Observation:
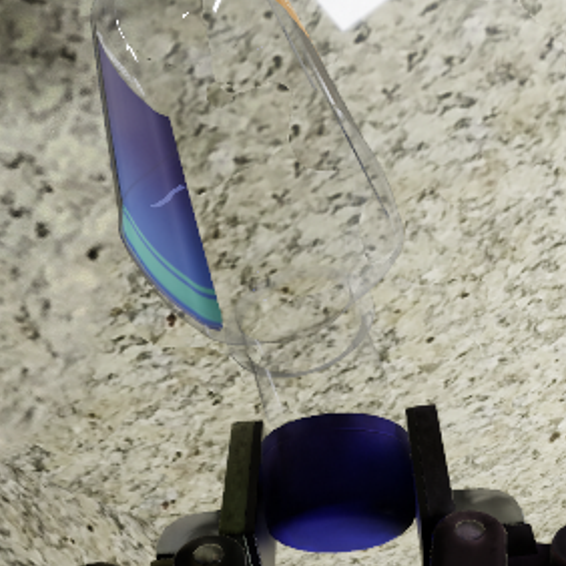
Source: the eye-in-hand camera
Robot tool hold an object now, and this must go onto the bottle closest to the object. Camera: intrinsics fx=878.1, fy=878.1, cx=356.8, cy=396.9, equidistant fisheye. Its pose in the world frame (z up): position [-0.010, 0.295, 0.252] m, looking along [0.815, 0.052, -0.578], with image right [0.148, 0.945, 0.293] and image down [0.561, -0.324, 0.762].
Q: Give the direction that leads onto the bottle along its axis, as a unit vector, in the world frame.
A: [0.00, 0.00, -1.00]
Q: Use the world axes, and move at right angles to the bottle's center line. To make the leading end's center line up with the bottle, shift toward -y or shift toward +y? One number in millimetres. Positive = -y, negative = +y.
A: -1.6
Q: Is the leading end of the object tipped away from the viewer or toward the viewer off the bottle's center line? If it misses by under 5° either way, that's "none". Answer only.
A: toward
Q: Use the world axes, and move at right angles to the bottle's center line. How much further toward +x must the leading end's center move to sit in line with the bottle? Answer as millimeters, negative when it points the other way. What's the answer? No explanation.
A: -8.8
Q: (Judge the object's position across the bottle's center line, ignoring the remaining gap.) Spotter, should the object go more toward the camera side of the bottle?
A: Yes
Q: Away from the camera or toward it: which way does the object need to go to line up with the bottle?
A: toward
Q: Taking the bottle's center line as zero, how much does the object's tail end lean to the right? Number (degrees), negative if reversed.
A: -14
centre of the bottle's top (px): (303, 332)
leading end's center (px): (334, 445)
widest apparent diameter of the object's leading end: 150 px
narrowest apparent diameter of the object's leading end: 63 px
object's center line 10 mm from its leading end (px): (338, 490)
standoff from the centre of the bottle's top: 23.6 mm
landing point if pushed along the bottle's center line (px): (304, 359)
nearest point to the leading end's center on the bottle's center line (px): (334, 419)
